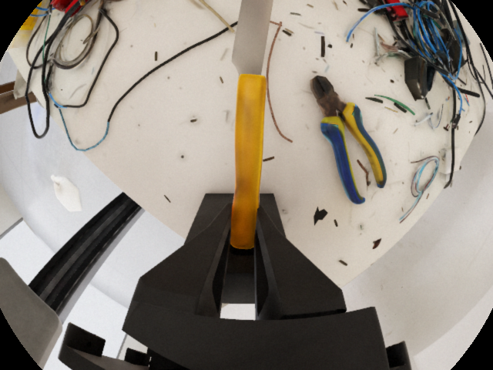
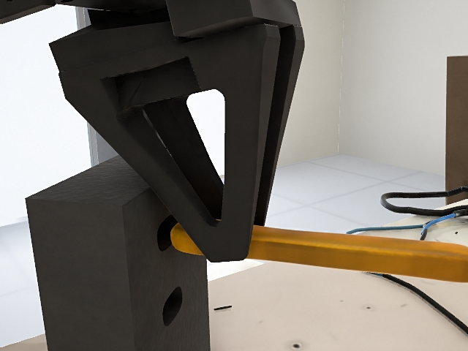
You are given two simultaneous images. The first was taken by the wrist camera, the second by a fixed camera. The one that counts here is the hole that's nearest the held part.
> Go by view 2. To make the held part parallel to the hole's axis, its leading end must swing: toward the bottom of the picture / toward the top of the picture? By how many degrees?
Down, 1°
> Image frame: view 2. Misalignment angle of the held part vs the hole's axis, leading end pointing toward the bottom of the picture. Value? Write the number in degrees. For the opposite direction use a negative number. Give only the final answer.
-1
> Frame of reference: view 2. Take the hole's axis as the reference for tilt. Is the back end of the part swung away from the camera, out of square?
No
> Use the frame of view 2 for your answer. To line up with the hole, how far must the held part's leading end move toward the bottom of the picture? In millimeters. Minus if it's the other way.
0
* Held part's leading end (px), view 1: (242, 246)
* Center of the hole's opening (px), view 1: (243, 249)
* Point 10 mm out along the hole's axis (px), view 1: (243, 238)
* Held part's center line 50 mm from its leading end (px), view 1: (247, 175)
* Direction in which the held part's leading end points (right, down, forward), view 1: [-0.06, 0.92, 0.40]
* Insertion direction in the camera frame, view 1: [0.00, 0.92, 0.39]
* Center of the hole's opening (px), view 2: (168, 231)
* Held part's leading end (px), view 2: (175, 232)
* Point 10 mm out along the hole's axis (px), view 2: (192, 234)
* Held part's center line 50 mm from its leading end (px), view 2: (305, 247)
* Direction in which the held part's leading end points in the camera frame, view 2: [-0.95, -0.07, 0.32]
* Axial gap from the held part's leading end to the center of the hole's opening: 3 mm
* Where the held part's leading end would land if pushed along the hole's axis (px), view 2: (168, 231)
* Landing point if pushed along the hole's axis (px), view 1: (242, 249)
